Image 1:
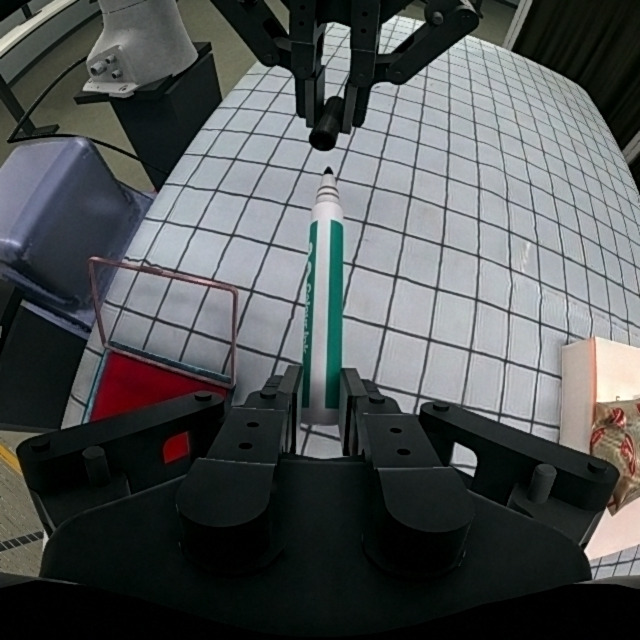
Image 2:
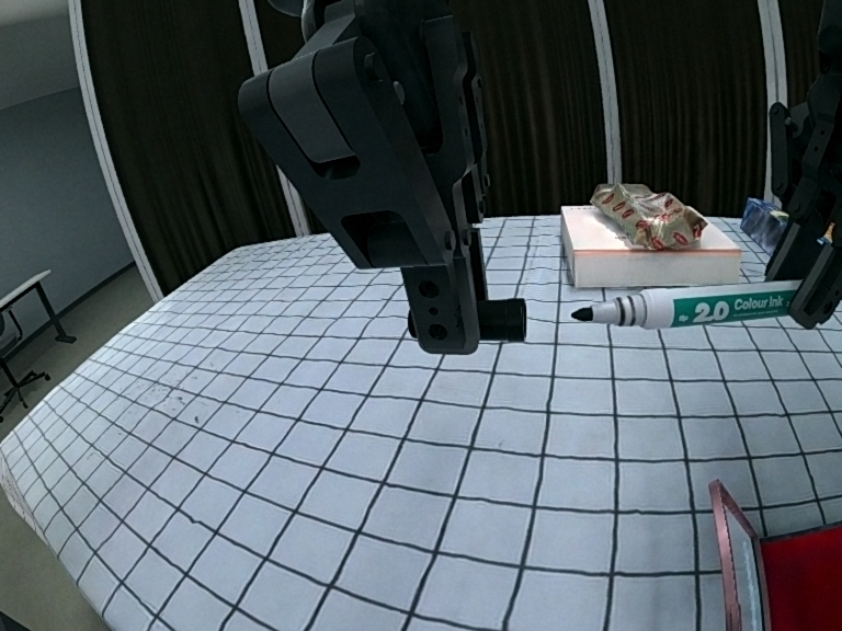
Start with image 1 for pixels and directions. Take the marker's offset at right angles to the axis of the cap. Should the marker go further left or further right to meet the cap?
left
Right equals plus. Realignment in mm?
-8 mm
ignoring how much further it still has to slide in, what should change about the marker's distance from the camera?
make it closer
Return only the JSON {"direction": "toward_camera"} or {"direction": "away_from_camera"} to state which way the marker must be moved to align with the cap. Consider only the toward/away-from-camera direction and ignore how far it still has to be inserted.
{"direction": "toward_camera"}
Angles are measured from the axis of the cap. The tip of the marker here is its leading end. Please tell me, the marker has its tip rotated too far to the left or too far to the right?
Too far to the left.
